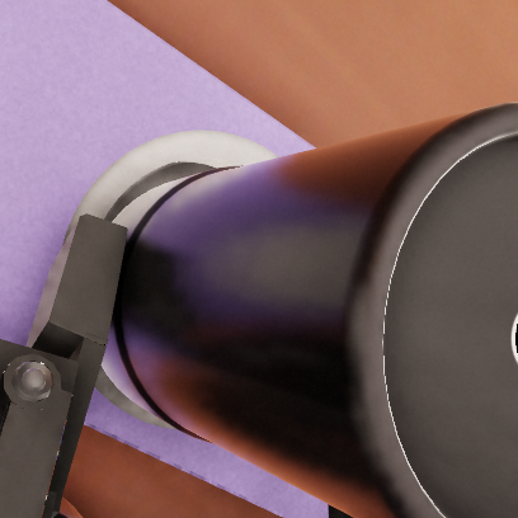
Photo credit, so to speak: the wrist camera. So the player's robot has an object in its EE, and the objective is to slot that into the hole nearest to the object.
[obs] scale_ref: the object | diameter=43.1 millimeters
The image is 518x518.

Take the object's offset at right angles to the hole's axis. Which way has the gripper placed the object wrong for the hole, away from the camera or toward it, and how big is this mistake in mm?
Toward the camera, 3.0 mm.

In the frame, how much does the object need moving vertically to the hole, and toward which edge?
3.4 mm, toward the top edge

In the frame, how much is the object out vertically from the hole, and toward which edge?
3.4 mm, toward the bottom edge

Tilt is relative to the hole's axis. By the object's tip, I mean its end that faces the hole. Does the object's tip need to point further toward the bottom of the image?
No

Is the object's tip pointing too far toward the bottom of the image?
Yes
